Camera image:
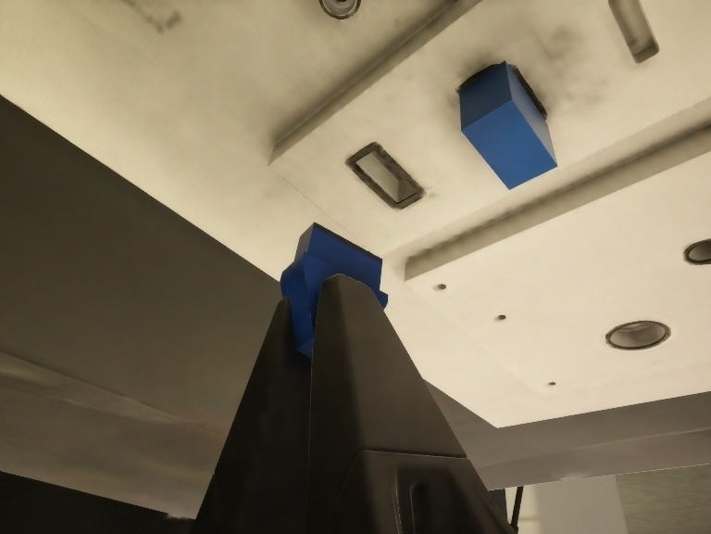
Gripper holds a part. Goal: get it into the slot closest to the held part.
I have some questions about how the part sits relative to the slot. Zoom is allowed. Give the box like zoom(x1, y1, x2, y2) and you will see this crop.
zoom(220, 0, 540, 320)
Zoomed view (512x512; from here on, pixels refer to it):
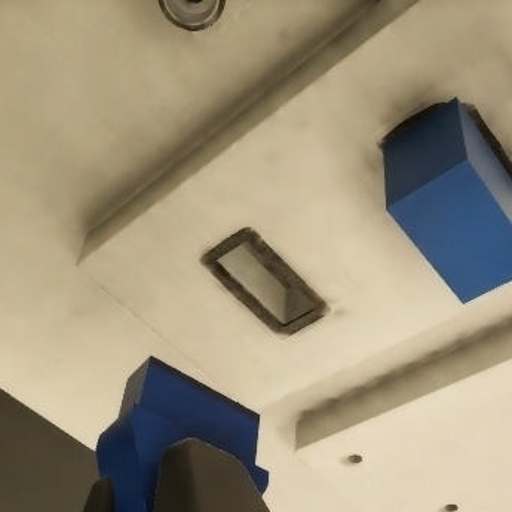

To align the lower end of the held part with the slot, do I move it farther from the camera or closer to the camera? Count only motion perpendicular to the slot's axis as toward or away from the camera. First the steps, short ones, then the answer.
Leading end at (194,397), slot at (266,286)
Gap along the axis ≈ 35.1 mm
Pushed straight in, it lands at (221,242)
Its miss has a component of 37.6 px closer to the camera
Scale that way ≈ 4.58 px/mm
Offset = 37.6 / 4.58 = 8.2 mm
=> farther

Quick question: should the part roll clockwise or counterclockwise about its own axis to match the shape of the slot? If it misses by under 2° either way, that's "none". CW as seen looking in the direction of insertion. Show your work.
Across its leading end, its midline runs from (138,367) to (247,425)
Matched to the slot, that would run from (147,360) to (237,430)
So it's rolled about 12° counterclockwise
=> clockwise

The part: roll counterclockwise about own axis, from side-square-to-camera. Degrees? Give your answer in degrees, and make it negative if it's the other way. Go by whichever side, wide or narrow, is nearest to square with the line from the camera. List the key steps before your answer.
Across its leading end, its midline runs from (138,367) to (247,425)
Square to the camera, that would run from (129,386) to (259,408)
So it's rolled about 28° clockwise
=> -28

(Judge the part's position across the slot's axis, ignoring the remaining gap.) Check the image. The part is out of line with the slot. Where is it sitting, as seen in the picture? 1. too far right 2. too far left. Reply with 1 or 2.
2

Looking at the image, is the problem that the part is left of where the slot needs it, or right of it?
It's left of it.

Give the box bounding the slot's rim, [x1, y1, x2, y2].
[214, 240, 315, 327]

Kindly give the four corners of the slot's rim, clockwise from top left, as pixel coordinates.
(214,261), (246,240), (315,310), (283,327)

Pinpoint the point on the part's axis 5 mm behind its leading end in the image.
(190,425)

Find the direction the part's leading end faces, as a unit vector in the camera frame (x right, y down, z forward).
[0.11, -0.79, 0.61]

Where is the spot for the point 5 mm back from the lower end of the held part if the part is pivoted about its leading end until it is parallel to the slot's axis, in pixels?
(190,424)
